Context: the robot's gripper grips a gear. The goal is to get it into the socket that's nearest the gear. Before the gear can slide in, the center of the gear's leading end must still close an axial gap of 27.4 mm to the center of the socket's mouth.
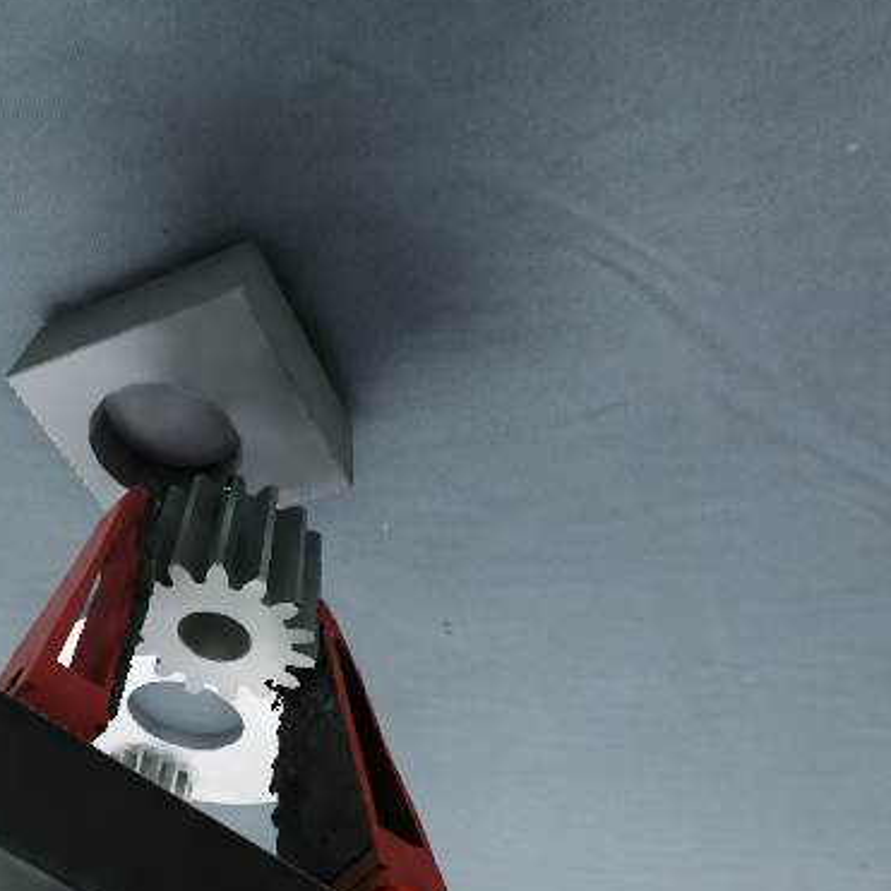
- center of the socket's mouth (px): (164, 446)
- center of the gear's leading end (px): (232, 540)
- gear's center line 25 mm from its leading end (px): (214, 635)
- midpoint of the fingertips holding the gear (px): (232, 550)
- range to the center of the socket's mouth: 19.1 cm
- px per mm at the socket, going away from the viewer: 2.7
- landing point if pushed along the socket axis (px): (246, 459)
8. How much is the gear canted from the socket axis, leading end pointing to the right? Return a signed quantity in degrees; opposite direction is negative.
1
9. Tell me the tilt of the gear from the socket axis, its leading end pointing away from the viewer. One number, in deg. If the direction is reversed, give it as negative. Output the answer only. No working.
1
